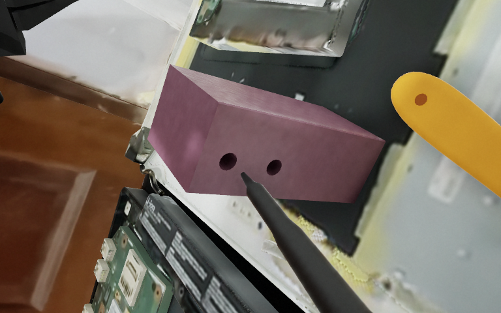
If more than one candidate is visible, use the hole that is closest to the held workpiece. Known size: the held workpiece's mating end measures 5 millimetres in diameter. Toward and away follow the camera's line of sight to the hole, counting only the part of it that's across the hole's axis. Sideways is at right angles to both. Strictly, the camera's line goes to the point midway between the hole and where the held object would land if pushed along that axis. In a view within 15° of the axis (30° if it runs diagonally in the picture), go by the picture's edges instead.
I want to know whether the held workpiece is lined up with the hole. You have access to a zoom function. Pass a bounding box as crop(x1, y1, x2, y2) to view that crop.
crop(200, 100, 370, 270)
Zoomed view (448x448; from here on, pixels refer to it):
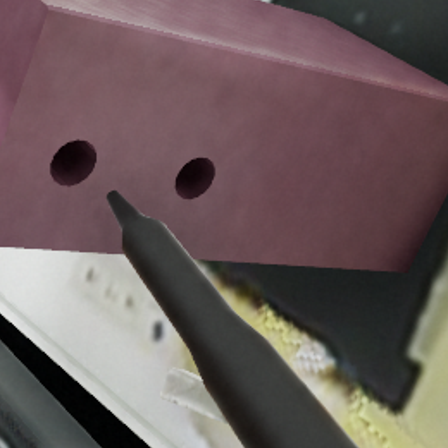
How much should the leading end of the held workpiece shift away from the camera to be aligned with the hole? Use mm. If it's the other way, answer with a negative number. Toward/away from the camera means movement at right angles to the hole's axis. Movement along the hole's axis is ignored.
3
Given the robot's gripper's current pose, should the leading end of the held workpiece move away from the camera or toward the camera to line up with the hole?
away
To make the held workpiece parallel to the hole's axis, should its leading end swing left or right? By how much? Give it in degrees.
left, 6°
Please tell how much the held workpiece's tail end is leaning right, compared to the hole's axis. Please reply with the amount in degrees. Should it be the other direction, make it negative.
-6
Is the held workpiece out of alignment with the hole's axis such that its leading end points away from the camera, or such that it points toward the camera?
toward
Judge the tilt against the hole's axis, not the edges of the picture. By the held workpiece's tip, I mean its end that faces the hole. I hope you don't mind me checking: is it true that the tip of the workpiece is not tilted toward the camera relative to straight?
No
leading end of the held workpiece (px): (112, 195)
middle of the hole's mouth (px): (73, 163)
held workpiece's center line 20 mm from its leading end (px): (212, 331)
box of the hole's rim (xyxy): [50, 140, 96, 186]
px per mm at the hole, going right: 9.1
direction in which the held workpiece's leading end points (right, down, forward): [-0.45, -0.56, 0.70]
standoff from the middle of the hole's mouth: 11 mm
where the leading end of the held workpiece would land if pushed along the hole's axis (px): (63, 147)
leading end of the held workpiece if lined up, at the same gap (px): (122, 212)
